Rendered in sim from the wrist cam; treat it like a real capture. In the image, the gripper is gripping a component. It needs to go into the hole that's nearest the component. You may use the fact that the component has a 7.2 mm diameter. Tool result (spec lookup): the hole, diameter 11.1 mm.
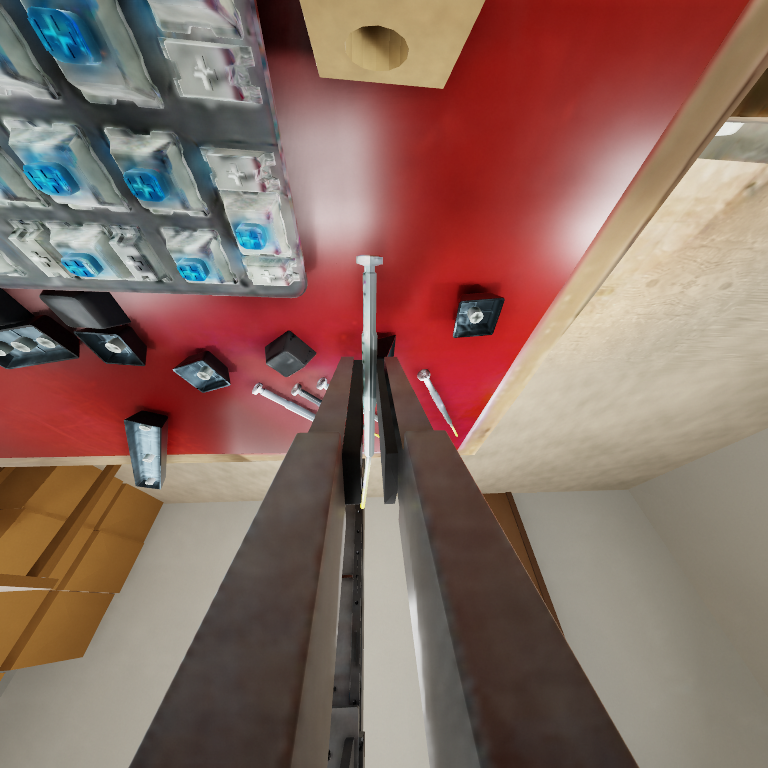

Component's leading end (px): [369, 255]
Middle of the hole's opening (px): [376, 50]
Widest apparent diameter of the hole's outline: 64 px
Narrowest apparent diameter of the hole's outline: 45 px
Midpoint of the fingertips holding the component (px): [369, 376]
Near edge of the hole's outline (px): [377, 25]
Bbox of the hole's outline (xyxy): [345, 25, 408, 71]
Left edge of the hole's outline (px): [344, 48]
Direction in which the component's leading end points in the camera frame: [0.04, -0.90, -0.42]
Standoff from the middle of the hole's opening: 32 mm
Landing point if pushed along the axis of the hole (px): [371, 81]
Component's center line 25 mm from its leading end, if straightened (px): [368, 345]
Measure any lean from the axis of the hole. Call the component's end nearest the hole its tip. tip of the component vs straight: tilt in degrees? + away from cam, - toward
+3°
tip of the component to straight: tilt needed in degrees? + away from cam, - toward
-3°
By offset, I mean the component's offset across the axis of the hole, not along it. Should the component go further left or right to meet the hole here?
right
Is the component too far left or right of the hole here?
left
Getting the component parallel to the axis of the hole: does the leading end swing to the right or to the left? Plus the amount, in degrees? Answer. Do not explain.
0 degrees
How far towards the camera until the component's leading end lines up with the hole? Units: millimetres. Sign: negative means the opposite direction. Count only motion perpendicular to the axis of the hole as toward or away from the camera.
9
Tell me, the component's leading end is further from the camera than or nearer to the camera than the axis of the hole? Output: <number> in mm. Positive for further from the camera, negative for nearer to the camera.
9
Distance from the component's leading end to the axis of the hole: 9 mm
